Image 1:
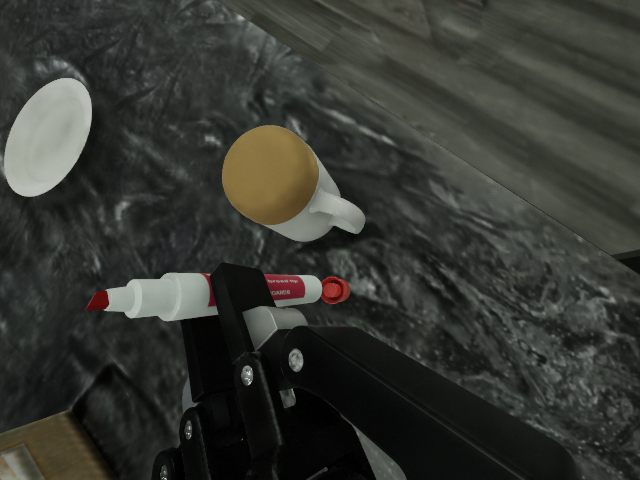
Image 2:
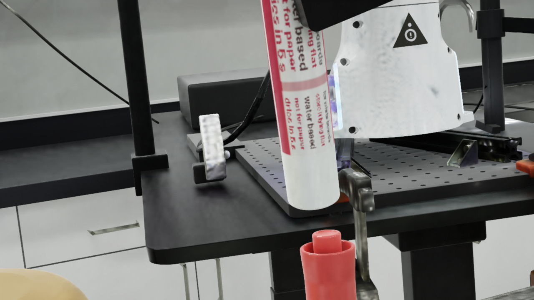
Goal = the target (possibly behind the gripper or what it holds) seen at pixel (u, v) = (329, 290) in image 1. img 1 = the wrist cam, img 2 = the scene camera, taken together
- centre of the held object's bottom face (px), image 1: [311, 288]
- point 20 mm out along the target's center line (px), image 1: [321, 289]
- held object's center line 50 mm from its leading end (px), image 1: [254, 292]
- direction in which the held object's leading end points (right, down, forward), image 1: [0.53, 0.12, 0.84]
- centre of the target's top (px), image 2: [326, 232]
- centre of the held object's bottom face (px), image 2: [314, 198]
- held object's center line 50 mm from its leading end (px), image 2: [295, 50]
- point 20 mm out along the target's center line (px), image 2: [322, 174]
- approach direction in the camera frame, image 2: [0.08, 0.99, 0.15]
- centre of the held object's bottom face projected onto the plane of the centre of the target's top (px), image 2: [317, 239]
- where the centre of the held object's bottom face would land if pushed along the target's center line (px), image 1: [318, 289]
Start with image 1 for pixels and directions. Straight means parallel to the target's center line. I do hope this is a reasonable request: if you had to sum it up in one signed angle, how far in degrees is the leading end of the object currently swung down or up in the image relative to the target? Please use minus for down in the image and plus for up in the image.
+3°
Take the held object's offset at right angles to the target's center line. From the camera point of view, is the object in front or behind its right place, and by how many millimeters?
Behind, 8.4 mm
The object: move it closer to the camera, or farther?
Closer
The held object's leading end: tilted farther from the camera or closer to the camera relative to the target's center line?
closer
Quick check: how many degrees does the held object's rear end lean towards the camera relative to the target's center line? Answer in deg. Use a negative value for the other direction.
-14
